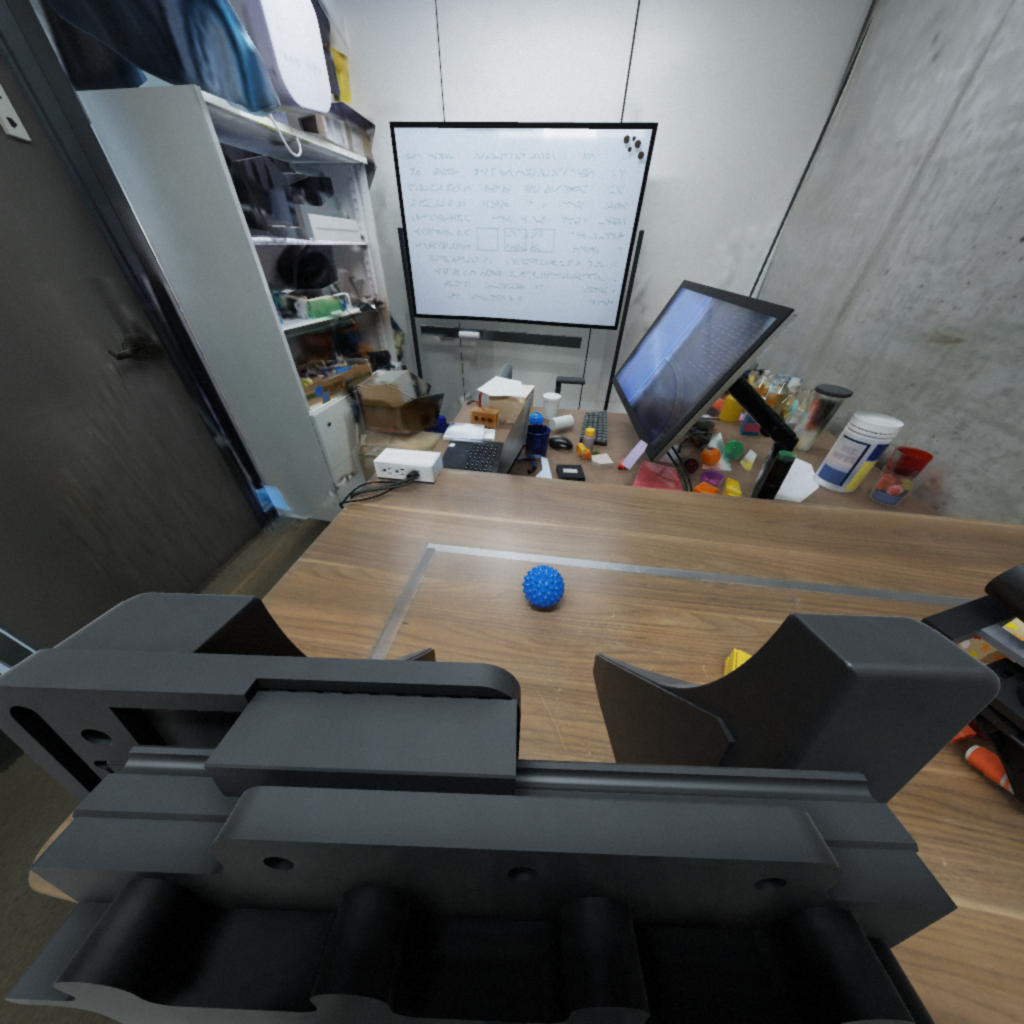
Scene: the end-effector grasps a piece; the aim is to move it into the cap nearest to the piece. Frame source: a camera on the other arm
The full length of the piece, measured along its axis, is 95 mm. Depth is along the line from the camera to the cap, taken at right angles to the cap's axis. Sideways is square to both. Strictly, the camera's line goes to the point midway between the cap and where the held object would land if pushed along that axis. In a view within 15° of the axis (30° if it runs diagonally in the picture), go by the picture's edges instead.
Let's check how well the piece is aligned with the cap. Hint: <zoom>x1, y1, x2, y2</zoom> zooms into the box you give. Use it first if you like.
<zoom>920, 710, 1020, 810</zoom>
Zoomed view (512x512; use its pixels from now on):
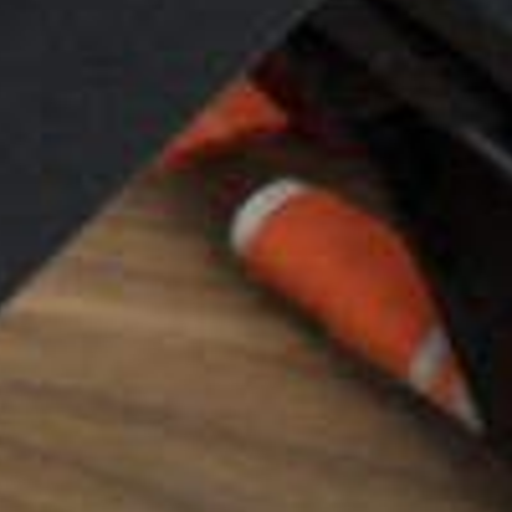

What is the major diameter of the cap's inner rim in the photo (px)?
130 px

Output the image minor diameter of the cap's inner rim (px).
15 px

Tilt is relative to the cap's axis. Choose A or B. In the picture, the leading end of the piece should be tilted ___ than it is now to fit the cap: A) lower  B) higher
B

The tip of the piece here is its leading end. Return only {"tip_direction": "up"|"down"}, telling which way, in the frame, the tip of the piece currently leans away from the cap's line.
{"tip_direction": "down"}

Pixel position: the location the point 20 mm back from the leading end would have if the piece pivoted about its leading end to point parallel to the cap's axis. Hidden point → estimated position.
(376, 327)

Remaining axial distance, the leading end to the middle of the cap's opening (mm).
12.4 mm

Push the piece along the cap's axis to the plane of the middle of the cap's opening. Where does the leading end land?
(197, 152)

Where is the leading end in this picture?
(263, 216)

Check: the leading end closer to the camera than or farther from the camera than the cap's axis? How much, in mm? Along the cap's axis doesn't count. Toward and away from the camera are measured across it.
Hard to tell from this view: probably between 13.0 mm closer and 18.0 mm farther. I'd look again from closer, or from another side.

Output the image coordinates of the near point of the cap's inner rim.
(215, 138)

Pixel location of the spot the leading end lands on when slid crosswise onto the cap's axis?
(288, 208)

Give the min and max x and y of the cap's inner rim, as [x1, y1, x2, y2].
[160, 122, 283, 166]

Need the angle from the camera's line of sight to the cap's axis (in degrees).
84°

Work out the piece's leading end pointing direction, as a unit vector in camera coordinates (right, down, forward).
[-0.20, -0.26, 0.94]

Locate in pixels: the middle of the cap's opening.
(221, 144)

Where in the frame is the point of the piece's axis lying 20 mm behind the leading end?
(404, 305)

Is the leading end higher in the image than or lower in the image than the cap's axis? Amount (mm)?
Lower, 4.5 mm

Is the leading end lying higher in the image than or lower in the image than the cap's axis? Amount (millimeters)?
Lower, 4.5 mm

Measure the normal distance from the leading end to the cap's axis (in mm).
4.6 mm
